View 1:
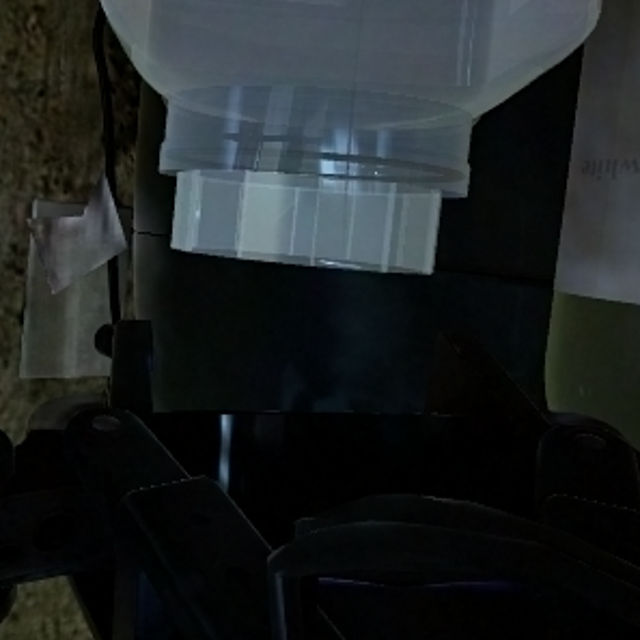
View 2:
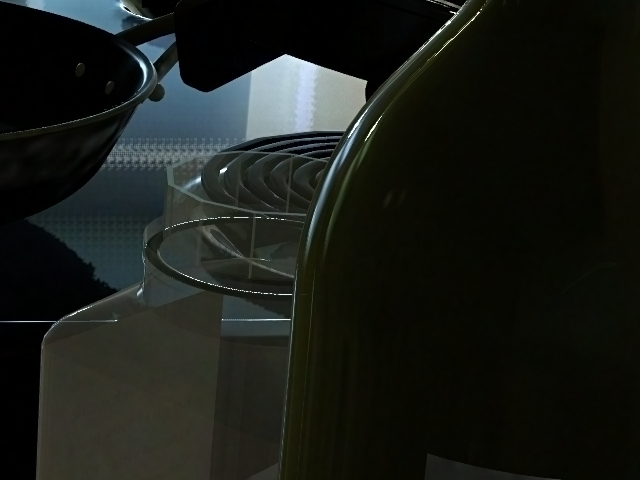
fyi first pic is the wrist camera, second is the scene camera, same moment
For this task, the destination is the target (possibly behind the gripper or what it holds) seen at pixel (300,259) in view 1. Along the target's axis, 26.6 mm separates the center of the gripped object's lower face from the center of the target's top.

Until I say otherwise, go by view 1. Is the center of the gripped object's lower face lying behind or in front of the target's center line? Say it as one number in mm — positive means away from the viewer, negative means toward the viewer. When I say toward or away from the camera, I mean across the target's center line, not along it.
-14
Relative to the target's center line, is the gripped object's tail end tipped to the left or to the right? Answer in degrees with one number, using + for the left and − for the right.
-7
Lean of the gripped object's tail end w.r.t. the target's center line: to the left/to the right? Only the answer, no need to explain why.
right
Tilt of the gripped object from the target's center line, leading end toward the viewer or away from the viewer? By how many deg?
13° away
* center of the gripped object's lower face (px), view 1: (305, 414)
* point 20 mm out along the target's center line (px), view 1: (289, 363)
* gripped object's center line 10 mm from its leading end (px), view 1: (306, 472)
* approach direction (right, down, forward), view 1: [0.09, -0.99, -0.07]
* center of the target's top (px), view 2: (274, 181)
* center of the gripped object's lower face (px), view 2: (332, 59)
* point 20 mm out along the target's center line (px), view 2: (282, 93)
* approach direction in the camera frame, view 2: [-0.09, 0.95, 0.31]
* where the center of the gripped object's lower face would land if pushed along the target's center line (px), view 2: (321, 173)
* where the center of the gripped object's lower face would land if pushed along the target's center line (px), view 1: (320, 264)
